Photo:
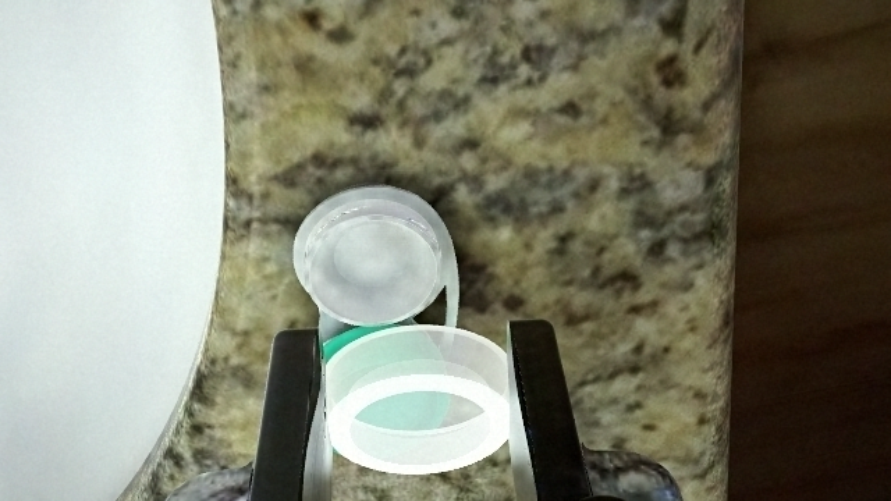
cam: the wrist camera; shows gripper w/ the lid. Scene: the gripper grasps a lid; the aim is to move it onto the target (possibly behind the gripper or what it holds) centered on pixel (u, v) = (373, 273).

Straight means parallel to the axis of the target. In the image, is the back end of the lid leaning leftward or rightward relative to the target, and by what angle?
Leftward, 4°
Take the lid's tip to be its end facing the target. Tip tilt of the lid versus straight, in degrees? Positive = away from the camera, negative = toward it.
-14°
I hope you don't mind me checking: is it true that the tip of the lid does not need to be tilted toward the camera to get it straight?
Yes
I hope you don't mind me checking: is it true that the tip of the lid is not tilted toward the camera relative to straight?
No
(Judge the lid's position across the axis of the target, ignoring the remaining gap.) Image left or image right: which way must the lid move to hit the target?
Image left
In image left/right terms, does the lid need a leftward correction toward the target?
Yes
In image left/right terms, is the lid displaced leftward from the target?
No
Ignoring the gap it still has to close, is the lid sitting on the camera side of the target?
Yes
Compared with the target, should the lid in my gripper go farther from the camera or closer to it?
It should go farther from the camera.
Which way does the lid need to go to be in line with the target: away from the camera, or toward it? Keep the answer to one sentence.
It needs to go away from the camera.
